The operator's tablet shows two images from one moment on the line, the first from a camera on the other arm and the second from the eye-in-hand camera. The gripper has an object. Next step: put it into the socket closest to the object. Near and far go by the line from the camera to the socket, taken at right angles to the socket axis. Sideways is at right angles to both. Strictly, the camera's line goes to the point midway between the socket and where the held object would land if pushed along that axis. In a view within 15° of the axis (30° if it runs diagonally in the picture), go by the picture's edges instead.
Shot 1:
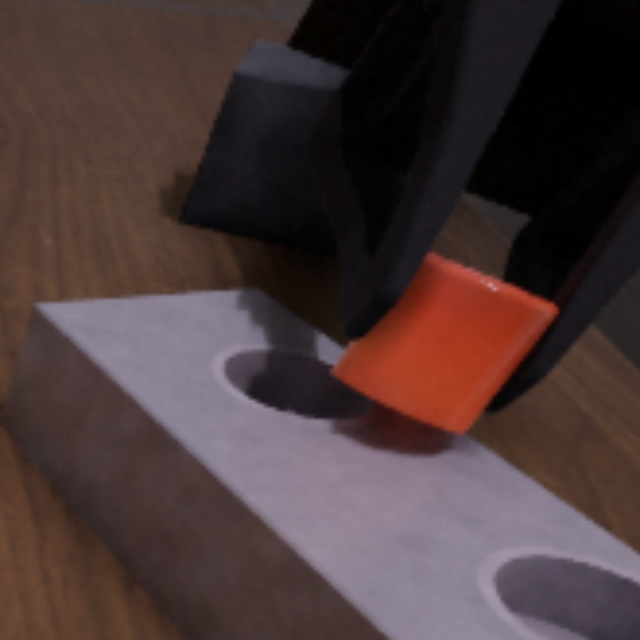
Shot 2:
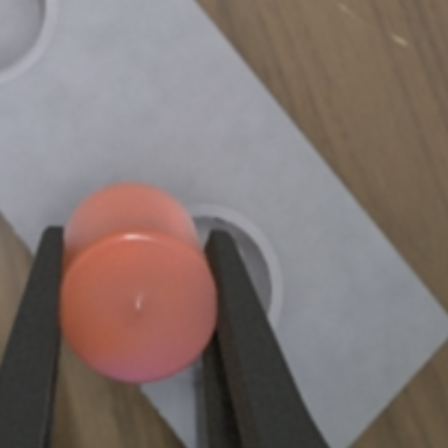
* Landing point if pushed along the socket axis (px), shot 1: (382, 424)
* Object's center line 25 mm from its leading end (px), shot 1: (487, 279)
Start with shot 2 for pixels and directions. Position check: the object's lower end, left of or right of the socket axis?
Left
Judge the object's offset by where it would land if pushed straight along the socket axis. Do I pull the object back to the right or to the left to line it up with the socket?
right
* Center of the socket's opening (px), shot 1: (296, 383)
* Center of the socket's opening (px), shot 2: (203, 290)
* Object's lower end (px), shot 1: (396, 400)
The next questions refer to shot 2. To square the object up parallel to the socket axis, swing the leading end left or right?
Left
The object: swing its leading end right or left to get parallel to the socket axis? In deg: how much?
Left, 10°
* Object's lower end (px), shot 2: (130, 248)
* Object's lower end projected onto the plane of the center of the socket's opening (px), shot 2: (124, 244)
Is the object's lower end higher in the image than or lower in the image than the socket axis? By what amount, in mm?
Higher, 10 mm
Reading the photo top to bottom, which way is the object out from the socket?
Toward the top
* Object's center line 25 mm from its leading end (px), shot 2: (138, 308)
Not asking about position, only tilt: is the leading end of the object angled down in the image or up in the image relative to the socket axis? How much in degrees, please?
Up, 14°
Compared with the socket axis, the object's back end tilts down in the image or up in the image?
Down
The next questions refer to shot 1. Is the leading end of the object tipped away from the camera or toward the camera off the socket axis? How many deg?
Toward, 16°
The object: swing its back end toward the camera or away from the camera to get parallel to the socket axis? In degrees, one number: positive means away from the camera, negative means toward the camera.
-16
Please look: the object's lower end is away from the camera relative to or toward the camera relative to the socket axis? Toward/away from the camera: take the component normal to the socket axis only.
Toward
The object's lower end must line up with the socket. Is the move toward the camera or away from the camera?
Away
